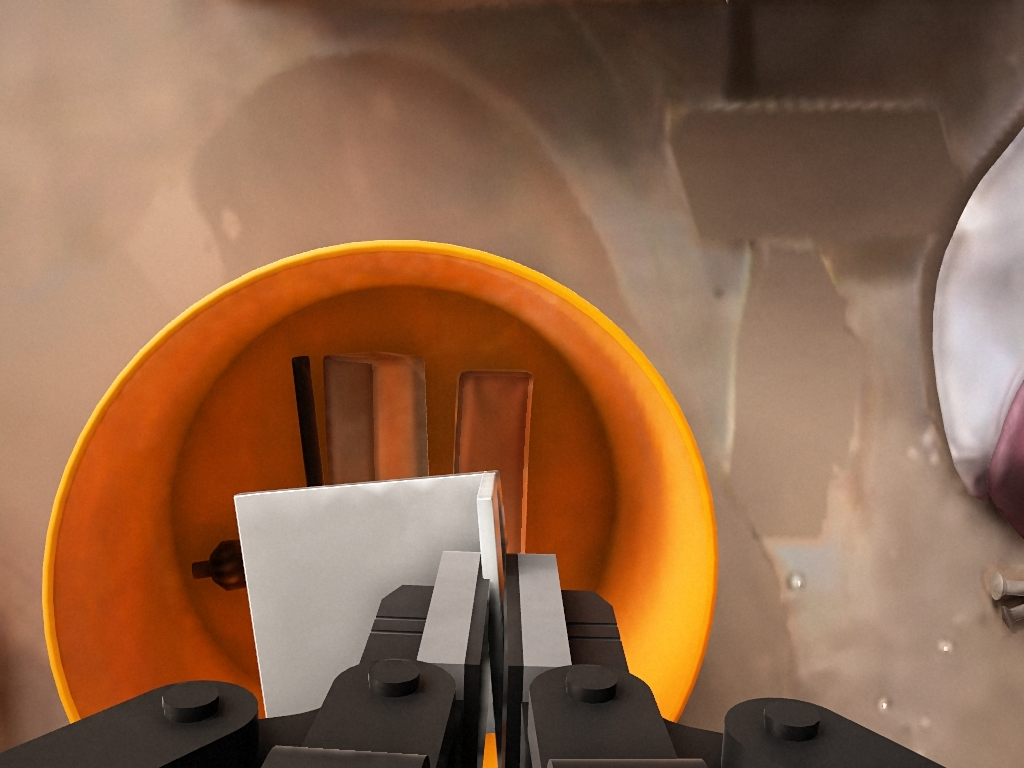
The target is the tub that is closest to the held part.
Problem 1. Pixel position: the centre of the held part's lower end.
(383, 610)
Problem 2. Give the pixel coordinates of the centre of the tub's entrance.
(391, 578)
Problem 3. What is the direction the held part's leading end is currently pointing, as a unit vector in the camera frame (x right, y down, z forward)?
[0.01, 0.00, 1.00]
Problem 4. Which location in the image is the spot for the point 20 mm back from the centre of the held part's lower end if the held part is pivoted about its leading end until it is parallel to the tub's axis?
(377, 645)
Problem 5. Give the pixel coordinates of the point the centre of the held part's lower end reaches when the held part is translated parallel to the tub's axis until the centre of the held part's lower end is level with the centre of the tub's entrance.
(387, 584)
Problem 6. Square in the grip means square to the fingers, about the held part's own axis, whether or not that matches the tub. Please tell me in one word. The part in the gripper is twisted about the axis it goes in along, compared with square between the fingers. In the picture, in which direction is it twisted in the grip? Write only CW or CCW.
CCW
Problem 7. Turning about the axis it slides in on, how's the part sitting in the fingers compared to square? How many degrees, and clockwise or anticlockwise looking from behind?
9 degrees anticlockwise
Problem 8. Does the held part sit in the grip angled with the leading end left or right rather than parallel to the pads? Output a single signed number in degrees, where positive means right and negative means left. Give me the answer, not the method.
1
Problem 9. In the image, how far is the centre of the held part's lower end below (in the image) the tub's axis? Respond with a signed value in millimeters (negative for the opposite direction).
1.0
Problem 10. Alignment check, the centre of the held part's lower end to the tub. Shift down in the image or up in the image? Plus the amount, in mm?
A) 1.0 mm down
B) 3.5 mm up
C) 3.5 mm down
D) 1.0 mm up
D
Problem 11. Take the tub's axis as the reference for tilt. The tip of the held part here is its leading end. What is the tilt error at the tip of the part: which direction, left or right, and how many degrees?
Right, 5°
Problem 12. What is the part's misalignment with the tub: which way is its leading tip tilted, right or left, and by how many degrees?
Right, 5 degrees
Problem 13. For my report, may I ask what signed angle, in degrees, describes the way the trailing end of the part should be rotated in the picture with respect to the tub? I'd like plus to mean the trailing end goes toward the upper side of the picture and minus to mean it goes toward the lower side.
-3°
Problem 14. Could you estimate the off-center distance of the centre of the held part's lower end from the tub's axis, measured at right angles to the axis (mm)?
1.2 mm
